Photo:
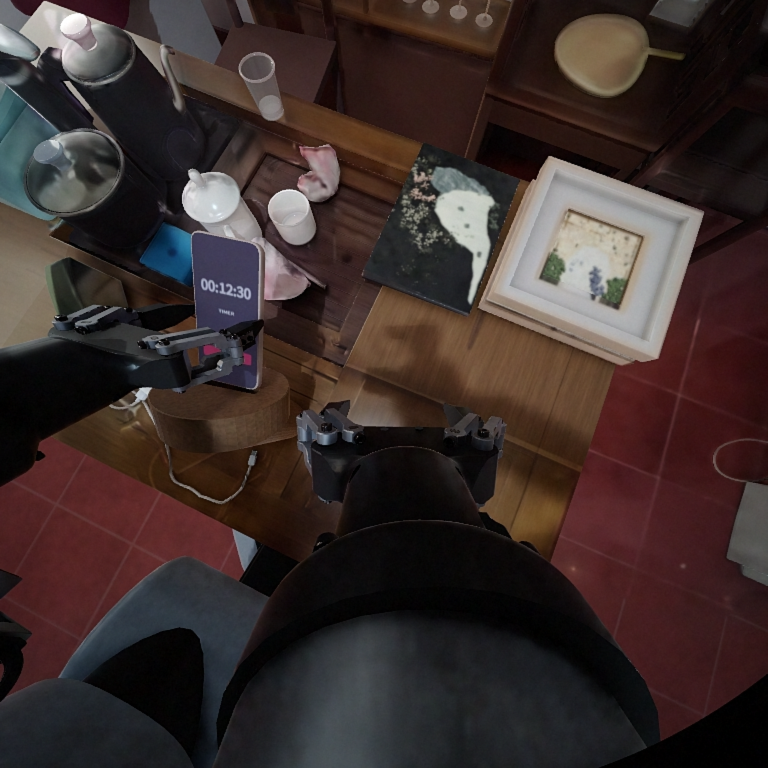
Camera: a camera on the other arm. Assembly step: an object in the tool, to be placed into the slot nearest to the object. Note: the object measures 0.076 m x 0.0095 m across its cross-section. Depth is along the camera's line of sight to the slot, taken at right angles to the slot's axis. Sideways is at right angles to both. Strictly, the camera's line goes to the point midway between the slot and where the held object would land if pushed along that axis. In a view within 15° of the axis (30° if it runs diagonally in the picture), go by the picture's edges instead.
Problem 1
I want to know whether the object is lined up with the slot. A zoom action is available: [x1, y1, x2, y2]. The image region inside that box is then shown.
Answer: [120, 150, 380, 410]
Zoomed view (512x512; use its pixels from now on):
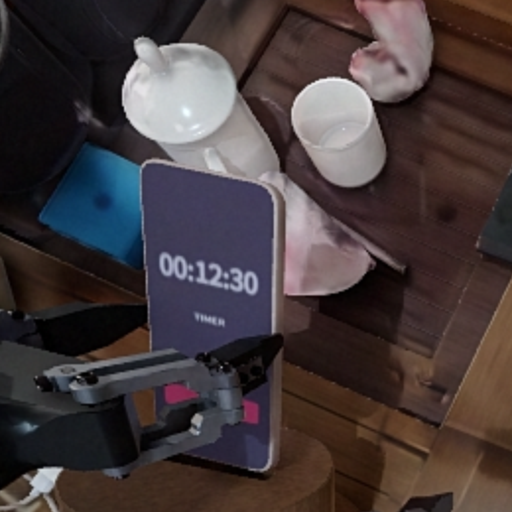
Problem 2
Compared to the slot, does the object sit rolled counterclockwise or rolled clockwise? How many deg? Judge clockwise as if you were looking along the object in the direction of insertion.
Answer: Clockwise, 1°
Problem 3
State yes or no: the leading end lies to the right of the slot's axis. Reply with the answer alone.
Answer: Yes
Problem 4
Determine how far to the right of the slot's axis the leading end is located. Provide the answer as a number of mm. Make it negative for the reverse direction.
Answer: 3.9
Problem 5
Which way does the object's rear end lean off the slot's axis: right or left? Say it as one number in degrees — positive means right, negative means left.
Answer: 4
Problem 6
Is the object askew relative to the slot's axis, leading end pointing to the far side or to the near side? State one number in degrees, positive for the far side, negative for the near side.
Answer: -3
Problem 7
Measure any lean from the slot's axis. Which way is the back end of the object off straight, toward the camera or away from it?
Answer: Away from the camera, by 3°.
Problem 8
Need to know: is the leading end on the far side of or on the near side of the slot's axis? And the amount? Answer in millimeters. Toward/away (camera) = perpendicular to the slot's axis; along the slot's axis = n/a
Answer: Hard to tell from this view: somewhere between 6.0 mm to the near side and 6.0 mm to the far side. I'd look again from closer, or from another side.
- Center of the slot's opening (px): (211, 464)
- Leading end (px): (218, 460)
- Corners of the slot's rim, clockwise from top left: (143, 455), (159, 448), (277, 472), (266, 481)
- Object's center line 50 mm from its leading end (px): (217, 382)
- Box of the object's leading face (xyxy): [165, 447, 271, 474]
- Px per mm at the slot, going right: 1.9
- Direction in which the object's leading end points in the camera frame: [-0.20, 0.92, 0.34]
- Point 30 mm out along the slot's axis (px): (206, 420)
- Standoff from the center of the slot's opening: 3.8 mm
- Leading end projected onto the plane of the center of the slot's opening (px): (219, 465)
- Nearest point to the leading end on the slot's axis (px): (210, 458)
